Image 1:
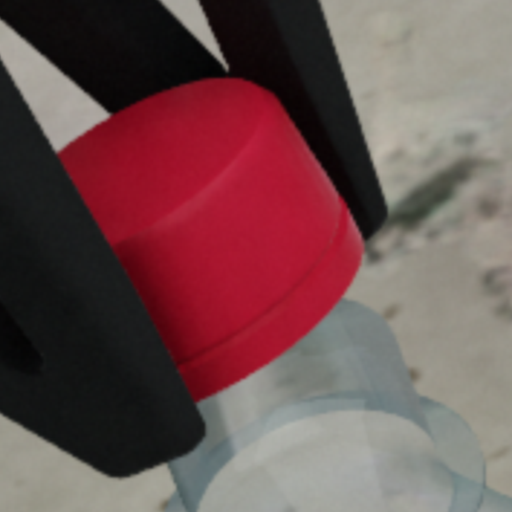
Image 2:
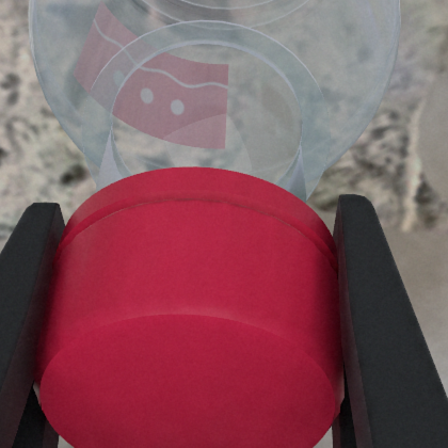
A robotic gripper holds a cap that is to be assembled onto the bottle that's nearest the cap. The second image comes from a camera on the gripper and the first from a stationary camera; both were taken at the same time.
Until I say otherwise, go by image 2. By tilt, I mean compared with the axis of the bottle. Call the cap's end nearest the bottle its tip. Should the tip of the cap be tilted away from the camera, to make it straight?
Yes
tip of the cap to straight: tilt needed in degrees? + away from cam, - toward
+16°
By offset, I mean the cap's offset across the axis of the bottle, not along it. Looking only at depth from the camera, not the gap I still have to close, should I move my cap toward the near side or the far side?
Toward the near side.
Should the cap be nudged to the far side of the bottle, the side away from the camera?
No
